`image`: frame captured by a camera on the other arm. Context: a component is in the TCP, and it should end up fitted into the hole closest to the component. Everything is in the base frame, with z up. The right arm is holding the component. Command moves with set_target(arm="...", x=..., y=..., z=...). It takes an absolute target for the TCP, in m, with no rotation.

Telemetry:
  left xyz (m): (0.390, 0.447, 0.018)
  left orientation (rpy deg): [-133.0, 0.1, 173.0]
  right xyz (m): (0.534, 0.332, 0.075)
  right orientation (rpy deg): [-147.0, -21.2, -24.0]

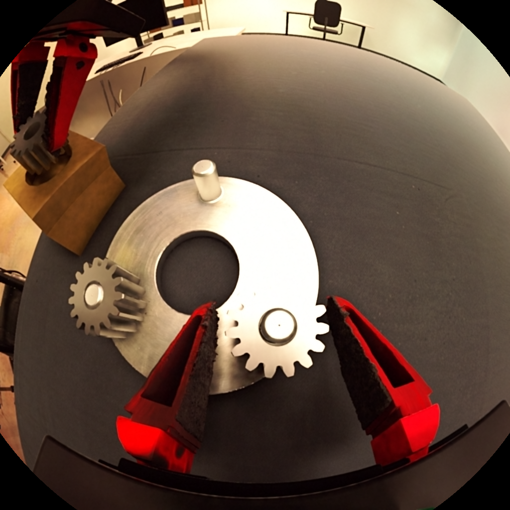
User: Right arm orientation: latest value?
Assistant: [-147.0, -21.2, -24.0]
